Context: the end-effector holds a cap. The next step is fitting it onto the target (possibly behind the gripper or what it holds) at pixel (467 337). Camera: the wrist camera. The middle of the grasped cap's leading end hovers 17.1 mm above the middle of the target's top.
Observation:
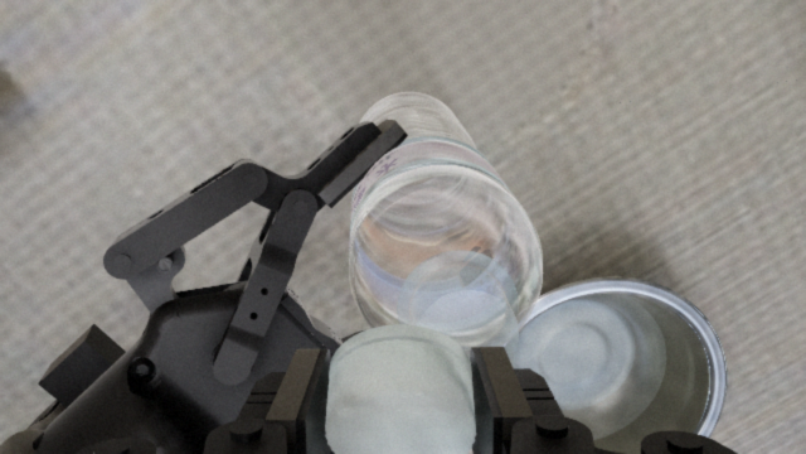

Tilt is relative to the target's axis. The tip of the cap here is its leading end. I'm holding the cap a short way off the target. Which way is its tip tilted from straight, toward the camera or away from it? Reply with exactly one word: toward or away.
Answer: toward

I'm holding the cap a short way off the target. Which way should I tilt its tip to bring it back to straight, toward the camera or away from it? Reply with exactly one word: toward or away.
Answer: away

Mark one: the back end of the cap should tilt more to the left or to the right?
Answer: right

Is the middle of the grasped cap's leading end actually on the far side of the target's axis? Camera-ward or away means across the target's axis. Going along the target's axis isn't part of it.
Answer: No

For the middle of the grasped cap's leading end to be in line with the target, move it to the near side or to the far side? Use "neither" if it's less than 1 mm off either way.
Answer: Far side
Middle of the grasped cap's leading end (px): (400, 374)
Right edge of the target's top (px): (519, 326)
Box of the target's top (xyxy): [414, 289, 519, 383]
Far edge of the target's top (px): (475, 383)
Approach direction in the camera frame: [-0.06, -0.32, 0.95]
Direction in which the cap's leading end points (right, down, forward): [0.01, -0.63, 0.78]
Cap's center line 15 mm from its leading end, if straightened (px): (405, 413)
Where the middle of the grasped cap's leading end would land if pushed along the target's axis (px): (396, 337)
